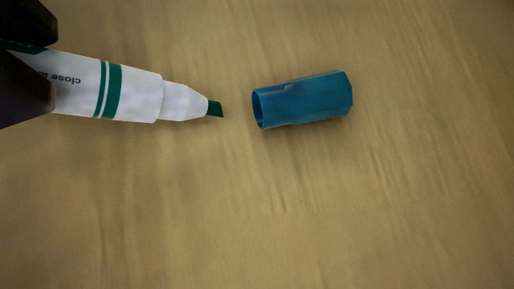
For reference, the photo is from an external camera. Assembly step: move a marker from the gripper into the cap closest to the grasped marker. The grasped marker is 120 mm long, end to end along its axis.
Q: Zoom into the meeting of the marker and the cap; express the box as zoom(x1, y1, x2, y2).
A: zoom(130, 30, 300, 200)
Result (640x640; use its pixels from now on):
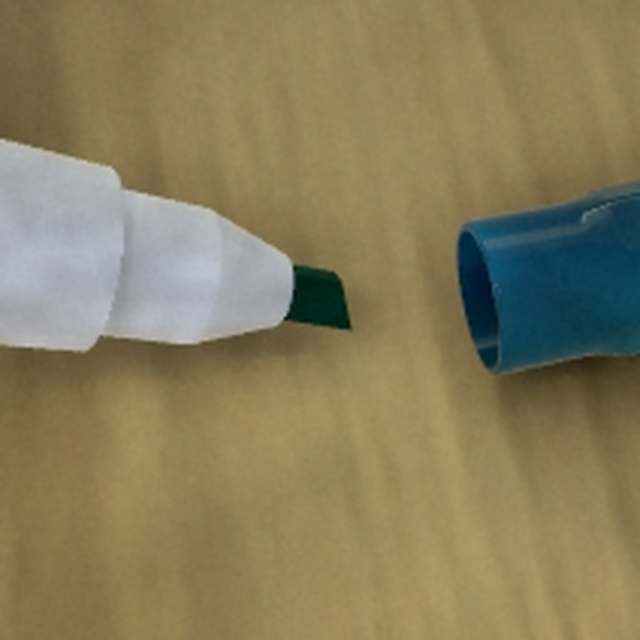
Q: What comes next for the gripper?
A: Swing the marker's tail end 19° toward the bottom of the picture and 18° to the far side, pivoting on its leading end. Then guide it straight in.
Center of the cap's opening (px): (478, 299)
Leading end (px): (352, 312)
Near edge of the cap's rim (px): (494, 296)
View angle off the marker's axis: 65°
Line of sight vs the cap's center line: 77°
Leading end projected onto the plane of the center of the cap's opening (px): (473, 287)
